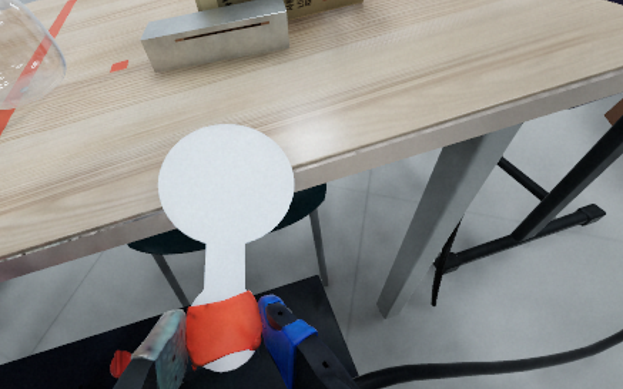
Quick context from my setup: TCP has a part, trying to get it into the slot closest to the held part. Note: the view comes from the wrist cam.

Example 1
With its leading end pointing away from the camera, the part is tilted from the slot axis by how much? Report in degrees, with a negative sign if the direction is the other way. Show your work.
If it were straight, the part would be seen about 41° from end-on
It's seen about 52° from end-on
Its back end leans 52 - 41 = 11° further from the camera, so its leading end points nearer to the camera
Answer: -11
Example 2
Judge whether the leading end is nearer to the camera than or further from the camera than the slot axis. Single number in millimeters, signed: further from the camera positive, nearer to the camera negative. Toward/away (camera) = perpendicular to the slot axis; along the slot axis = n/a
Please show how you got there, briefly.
Leading end at [228, 124], slot at [221, 31]
Gap along the axis ≈ 130.6 mm
Pushed straight in, it lands at [229, 30]
Its miss has a component of 2.3 px nearer to the camera
Scale that way ≈ 1.09 px/mm
Offset = 2.3 / 1.09 = 2.1 mm
Answer: -2.1
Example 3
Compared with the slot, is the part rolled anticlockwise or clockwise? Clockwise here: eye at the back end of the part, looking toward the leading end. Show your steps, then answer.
Across its leading end, its midline runs from [211, 124] to [244, 124]
Matched to the slot, that would run from [212, 126] to [244, 122]
So it's rolled about 13° clockwise
Answer: clockwise
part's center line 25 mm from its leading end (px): [227, 160]
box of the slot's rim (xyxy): [183, 23, 260, 39]
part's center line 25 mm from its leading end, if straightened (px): [227, 154]
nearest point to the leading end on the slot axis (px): [215, 126]
